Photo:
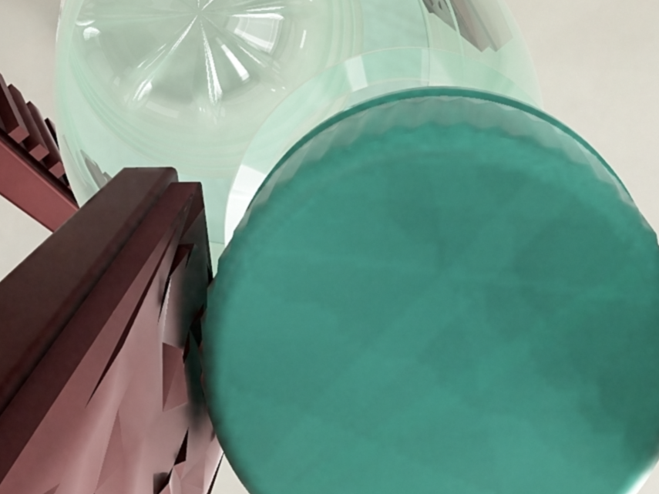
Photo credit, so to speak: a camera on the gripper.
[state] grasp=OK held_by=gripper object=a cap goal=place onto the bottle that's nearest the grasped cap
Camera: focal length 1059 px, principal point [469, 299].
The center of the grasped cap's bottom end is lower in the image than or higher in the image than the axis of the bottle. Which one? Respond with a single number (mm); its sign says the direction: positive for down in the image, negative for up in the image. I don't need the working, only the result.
0.4
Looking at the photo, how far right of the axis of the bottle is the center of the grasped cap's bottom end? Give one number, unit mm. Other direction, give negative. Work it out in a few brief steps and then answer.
Leading end at [443, 297], bottle at [411, 233]
Gap along the axis ≈ 15.2 mm
Pushed straight on, it lands at [393, 240]
Its miss has a component of 17.7 px left
Scale that way ≈ 10.5 px/mm
Offset = 17.7 / 10.5 = 1.7 mm
Answer: -1.7
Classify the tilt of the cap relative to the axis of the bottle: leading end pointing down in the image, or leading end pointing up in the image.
Down
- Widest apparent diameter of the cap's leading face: 417 px
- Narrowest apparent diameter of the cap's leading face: 396 px
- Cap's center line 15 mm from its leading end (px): [445, 364]
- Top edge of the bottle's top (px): [407, 48]
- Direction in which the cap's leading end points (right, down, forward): [-0.03, -0.30, 0.95]
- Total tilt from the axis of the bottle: 17 degrees
